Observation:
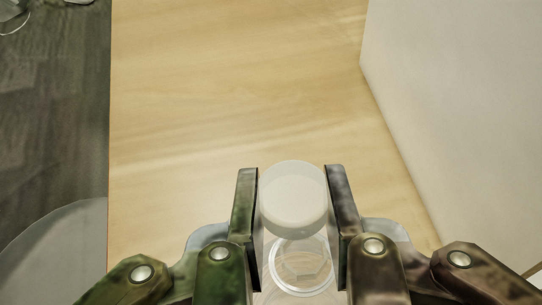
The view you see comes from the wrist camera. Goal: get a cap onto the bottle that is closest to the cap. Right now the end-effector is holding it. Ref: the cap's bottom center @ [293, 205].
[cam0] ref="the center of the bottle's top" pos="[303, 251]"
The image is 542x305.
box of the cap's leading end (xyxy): [257, 174, 330, 239]
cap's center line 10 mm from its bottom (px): [293, 191]
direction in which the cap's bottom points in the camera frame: [0.07, 0.56, 0.82]
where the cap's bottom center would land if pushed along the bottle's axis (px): [294, 240]
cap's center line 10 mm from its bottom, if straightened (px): [293, 192]

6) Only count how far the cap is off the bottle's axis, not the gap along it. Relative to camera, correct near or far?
Near

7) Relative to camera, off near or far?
Far
